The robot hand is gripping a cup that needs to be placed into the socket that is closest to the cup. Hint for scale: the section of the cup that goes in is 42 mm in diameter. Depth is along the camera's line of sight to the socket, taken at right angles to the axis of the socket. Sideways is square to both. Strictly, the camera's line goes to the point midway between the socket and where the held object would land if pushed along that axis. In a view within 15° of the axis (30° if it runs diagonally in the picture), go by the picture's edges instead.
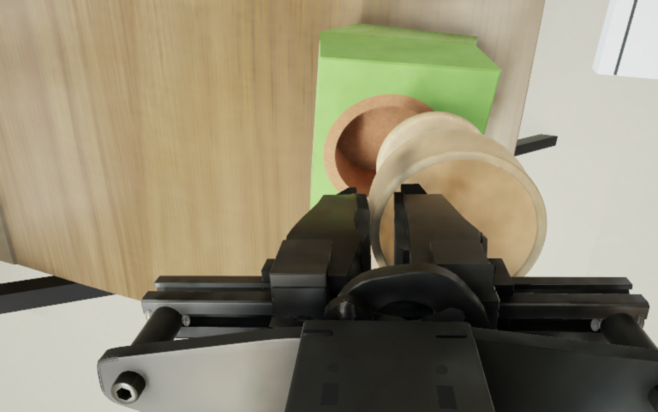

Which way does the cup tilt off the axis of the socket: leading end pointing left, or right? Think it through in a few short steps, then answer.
Leading end at (432, 166)
20 mm back along its center line: (439, 186)
If it were straight, that would be at (443, 194)
The difference has a component of 2.0 px left
At about 3.03 px/mm, that's 2.0 / 3.03 = 0.7 mm
Its tail end leans asin(0.7 / 20) = 2° that way, so its leading end points right
=> right
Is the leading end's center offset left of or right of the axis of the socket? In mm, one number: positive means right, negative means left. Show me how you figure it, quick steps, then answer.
Leading end at (432, 166), socket at (386, 155)
Gap along the axis ≈ 21.0 mm
Pushed straight in, it lands at (422, 142)
Its miss has a component of 37.9 px right
Scale that way ≈ 2.46 px/mm
Offset = 37.9 / 2.46 = 15.4 mm
=> +15.4
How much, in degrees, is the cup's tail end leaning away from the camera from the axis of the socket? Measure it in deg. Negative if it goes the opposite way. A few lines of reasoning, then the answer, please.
Leading end at (432, 166)
20 mm back along its center line: (439, 186)
If it were straight, that would be at (443, 194)
The difference has a component of 8.9 px towards the camera
At about 2.48 px/mm, that's 8.9 / 2.48 = 3.6 mm
Its tail end leans asin(3.6 / 20) = 10° that way, so its leading end points away from the camera
=> -10
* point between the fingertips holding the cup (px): (381, 217)
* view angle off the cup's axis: 20°
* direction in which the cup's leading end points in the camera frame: [0.08, -0.40, 0.91]
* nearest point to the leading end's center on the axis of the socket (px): (392, 179)
